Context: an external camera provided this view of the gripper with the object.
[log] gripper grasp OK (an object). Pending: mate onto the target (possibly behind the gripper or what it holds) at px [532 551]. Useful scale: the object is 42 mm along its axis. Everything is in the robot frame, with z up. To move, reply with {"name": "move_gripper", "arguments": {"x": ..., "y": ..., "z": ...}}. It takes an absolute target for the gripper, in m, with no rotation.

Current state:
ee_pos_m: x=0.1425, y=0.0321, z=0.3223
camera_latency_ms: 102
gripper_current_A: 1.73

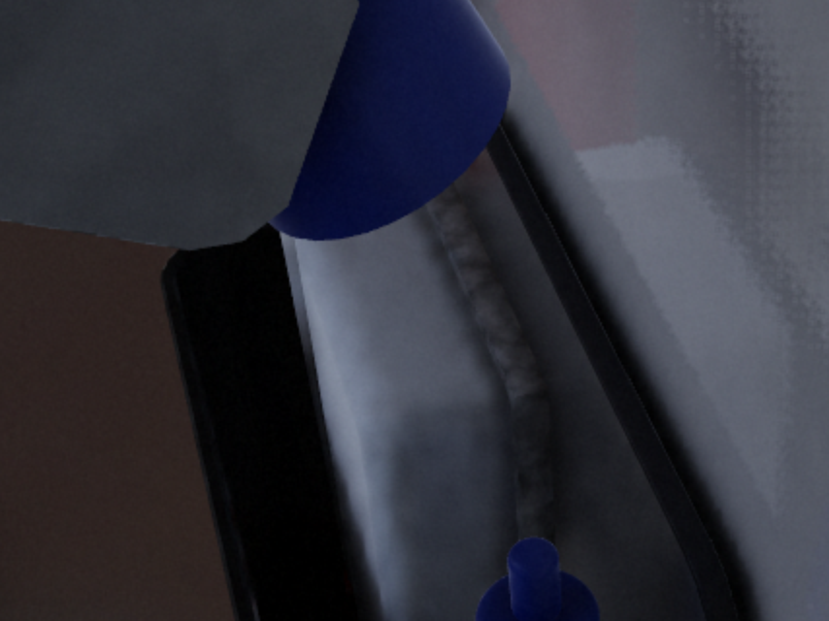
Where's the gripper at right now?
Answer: x=0.1425, y=0.0321, z=0.3223

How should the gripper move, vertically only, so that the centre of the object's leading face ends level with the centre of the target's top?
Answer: {"name": "move_gripper", "arguments": {"x": 0.1425, "y": 0.0321, "z": 0.2792}}

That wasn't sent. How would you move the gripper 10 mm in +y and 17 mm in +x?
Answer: {"name": "move_gripper", "arguments": {"x": 0.1595, "y": 0.0421, "z": 0.3223}}
